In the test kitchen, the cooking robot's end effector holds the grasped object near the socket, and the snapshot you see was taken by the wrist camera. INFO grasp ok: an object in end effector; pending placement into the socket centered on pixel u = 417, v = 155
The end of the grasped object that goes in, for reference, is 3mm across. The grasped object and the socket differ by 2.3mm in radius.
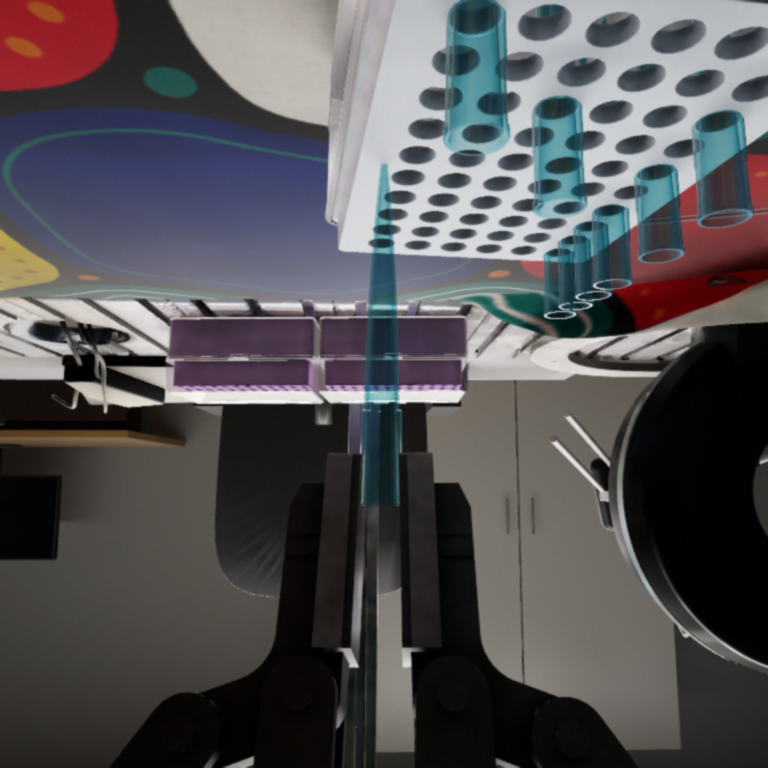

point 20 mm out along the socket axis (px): x=418, y=248
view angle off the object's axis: 66°

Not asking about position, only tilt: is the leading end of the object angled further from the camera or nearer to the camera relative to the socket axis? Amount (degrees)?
nearer, 2°

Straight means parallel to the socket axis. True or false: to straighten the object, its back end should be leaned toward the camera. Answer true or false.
true

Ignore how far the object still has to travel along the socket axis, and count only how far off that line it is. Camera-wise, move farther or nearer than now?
Nearer

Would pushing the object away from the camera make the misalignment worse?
Yes

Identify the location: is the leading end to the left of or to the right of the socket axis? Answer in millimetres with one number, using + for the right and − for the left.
-6.9

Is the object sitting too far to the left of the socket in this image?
Yes
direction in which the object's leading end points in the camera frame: [0.01, -0.99, 0.10]

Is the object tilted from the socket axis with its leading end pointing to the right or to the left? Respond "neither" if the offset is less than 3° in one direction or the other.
neither
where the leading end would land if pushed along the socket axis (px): x=384, y=163
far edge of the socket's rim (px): x=417, y=164

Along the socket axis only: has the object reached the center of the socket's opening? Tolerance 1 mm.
yes
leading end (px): x=384, y=164
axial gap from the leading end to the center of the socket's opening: 0.2 mm
